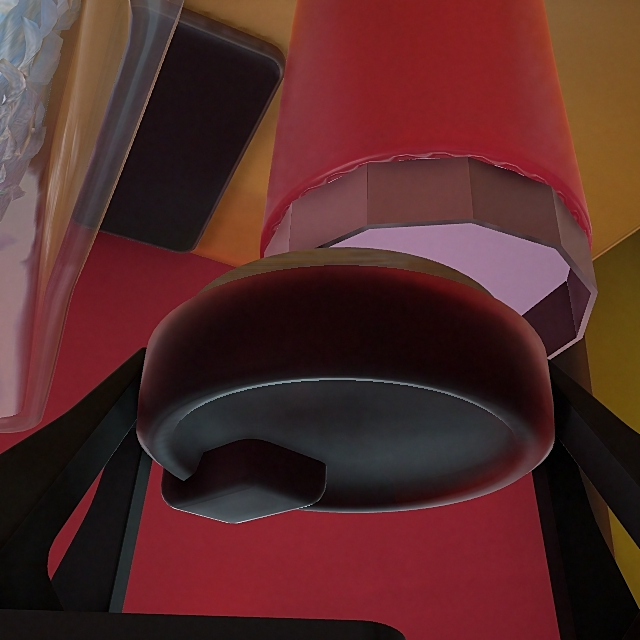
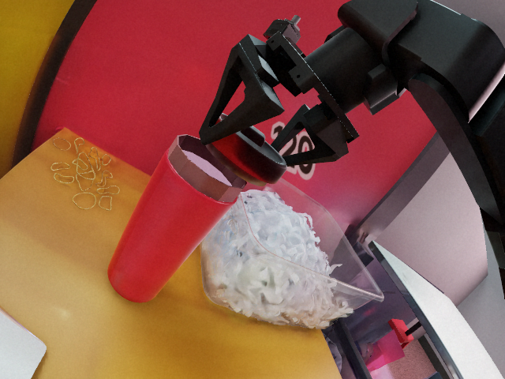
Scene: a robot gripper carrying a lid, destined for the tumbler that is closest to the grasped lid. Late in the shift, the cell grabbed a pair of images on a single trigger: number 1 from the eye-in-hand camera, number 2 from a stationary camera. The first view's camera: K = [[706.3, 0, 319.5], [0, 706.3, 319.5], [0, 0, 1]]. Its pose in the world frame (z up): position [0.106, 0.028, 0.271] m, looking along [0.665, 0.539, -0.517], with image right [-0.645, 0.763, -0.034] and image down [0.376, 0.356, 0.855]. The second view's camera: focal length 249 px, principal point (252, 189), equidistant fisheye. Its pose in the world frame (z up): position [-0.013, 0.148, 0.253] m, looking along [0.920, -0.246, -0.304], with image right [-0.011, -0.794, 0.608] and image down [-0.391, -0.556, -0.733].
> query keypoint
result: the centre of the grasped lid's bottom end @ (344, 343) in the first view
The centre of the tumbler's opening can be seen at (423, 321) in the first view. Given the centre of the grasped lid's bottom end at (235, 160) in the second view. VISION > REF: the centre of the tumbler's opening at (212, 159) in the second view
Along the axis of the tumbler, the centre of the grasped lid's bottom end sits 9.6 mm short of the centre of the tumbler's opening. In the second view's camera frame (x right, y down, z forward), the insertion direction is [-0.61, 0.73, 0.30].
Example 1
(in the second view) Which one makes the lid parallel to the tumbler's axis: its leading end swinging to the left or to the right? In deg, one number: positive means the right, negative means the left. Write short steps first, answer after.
Leading end at (235, 160)
30 mm back along its center line: (254, 135)
If it were straight, that would be at (255, 135)
The difference has a component of 0.3 px to the left
At about 1.1 px/mm, that's 0.3 / 1.1 = 0.3 mm
Its tail end leans asin(0.3 / 30) = 1° that way, so its leading end points to the right
So: -1
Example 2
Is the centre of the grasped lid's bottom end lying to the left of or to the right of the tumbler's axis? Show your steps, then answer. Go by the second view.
Leading end at (235, 160), tumbler at (212, 159)
Gap along the axis ≈ 9.6 mm
Pushed straight in, it lands at (229, 168)
Its miss has a component of 18.7 px to the right
Scale that way ≈ 1.08 px/mm
Offset = 18.7 / 1.08 = 17.3 mm
So: Right
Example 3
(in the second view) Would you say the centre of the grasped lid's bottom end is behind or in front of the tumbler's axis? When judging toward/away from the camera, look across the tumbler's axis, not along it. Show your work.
The second view: leading end at (235, 160), tumbler at (212, 159)
The first view: leading end at (344, 343), tumbler at (423, 321)
Let g be the gap along the axis, d the offset away from the second view's camera, and s the offset to the right in the second view
s ≈ 17.3 mm
In the second view it looks 11.9 mm out along the axis: 0.95 g + 0.31 d - 0.01 s = 11.9
In the first view it looks -17.8 mm across the axis (right is positive): -0.81 d - 0.59 s = -17.8
Solving: g = 9.6 mm, d = 9.4 mm
So: Behind
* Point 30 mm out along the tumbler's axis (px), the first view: (429, 441)
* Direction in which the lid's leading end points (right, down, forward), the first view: [0.04, -0.86, 0.51]
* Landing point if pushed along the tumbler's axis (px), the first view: (344, 306)
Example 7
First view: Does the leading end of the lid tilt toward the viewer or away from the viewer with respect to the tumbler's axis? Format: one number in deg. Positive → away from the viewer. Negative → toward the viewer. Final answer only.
-1
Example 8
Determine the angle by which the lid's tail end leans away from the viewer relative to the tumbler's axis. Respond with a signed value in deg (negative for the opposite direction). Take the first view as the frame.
+1
